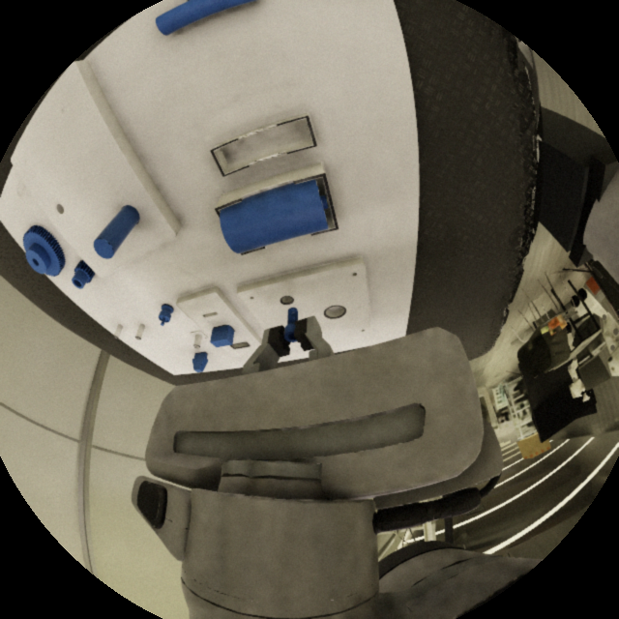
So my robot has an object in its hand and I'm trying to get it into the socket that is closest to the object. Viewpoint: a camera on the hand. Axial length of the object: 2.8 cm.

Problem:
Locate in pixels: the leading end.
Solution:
(292, 310)

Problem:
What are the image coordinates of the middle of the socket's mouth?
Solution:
(287, 300)

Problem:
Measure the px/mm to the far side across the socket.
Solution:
0.7

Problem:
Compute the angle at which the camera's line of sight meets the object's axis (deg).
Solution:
43.2

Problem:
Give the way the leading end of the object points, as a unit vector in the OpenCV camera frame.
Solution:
[-0.05, -0.68, 0.73]

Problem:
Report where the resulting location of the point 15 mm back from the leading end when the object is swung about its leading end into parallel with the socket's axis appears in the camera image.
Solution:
(293, 326)

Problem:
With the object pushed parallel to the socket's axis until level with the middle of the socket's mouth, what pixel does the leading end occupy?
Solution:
(292, 295)

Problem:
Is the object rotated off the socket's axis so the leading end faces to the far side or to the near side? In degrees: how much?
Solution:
9.6° to the far side

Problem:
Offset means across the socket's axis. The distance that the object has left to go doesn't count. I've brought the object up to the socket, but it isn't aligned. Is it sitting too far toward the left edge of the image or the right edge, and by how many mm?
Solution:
The right edge, 5 mm

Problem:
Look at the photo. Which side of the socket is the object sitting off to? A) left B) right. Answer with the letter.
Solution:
B

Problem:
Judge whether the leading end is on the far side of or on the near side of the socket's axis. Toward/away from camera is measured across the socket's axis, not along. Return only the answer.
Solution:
near side

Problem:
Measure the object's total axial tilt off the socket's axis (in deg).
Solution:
9.7
